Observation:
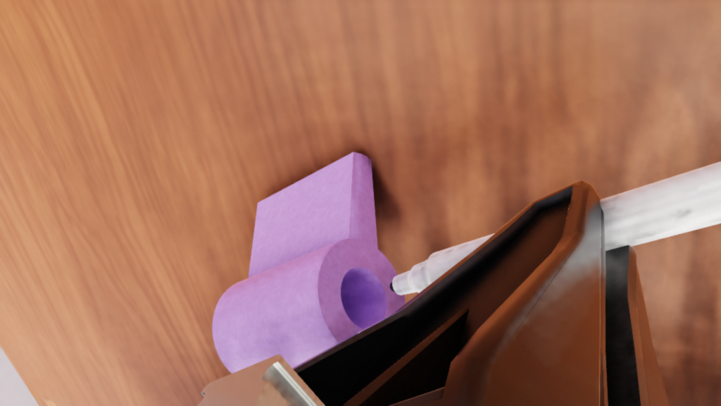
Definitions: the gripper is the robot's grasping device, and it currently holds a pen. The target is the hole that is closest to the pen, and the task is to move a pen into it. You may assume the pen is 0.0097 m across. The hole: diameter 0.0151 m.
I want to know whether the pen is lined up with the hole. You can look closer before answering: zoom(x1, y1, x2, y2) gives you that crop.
zoom(320, 230, 470, 380)
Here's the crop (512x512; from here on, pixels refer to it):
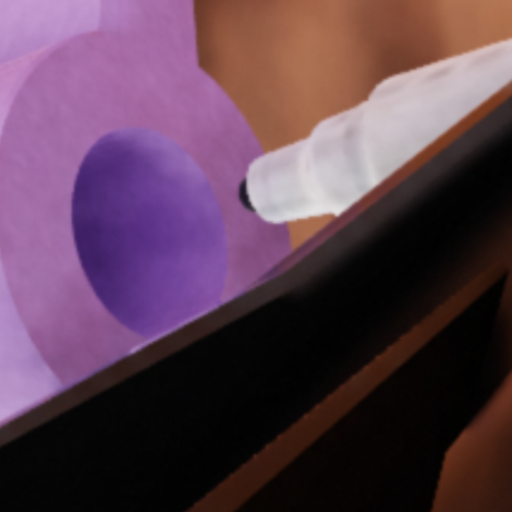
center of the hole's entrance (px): (151, 232)
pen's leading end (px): (243, 197)
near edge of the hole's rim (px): (78, 255)
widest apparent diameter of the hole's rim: 219 px
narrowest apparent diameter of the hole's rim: 149 px
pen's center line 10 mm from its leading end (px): (351, 166)
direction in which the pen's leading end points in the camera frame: [-0.69, 0.29, 0.66]
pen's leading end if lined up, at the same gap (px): (198, 217)
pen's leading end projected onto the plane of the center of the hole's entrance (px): (197, 211)
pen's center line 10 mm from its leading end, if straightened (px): (350, 163)

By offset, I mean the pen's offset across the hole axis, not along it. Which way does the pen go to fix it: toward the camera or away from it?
Toward the camera, 5.1 mm.

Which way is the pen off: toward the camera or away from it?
Away from the camera, 5.1 mm.
